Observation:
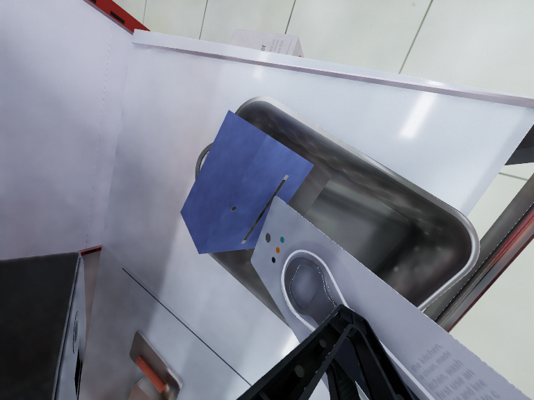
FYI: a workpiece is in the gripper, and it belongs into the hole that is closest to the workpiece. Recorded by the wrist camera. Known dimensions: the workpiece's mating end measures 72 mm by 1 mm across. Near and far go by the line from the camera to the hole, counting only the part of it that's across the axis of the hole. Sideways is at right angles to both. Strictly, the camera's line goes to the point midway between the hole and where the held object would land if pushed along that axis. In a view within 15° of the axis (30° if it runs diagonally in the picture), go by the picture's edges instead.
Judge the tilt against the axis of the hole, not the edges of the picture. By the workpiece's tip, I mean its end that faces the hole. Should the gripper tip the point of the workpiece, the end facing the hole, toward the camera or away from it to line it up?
Toward the camera

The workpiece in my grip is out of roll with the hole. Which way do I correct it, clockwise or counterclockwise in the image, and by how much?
Clockwise, by 10°.

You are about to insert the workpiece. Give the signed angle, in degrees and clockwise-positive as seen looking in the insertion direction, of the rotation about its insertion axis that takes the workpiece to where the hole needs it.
+10°

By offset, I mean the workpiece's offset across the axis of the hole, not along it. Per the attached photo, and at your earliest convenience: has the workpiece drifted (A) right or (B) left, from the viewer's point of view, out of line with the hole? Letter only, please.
B

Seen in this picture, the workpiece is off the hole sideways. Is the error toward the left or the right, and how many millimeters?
Toward the left, 12 mm
